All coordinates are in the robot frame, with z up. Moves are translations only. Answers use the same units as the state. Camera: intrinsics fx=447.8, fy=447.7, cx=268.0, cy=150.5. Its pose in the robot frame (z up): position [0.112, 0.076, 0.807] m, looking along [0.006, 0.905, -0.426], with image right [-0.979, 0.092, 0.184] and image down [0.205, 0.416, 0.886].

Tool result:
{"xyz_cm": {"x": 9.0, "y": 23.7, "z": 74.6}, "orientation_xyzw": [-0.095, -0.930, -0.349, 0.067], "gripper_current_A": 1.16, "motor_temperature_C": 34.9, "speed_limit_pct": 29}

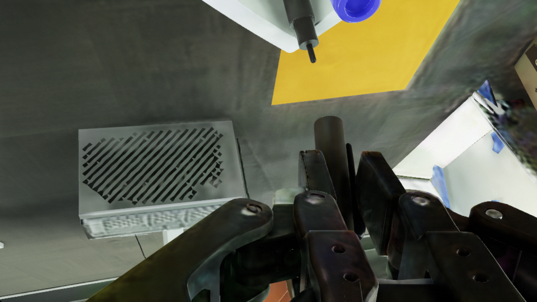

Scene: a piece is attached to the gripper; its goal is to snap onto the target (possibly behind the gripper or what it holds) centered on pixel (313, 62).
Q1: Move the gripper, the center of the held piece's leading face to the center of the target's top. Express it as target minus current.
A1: {"x": -0.1, "y": -0.4, "z": -2.9}
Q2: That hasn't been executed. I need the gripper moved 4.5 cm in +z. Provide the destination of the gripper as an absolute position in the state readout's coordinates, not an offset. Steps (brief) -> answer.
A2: Now at {"x": 9.0, "y": 23.7, "z": 74.6}
Move by {"x": 0.0, "y": 0.0, "z": 4.5}
x: 9.0 + 0.0 = 9.0
y: 23.7 + 0.0 = 23.7
z: 74.6 + 4.5 = 79.1
=> {"x": 9.0, "y": 23.7, "z": 79.1}
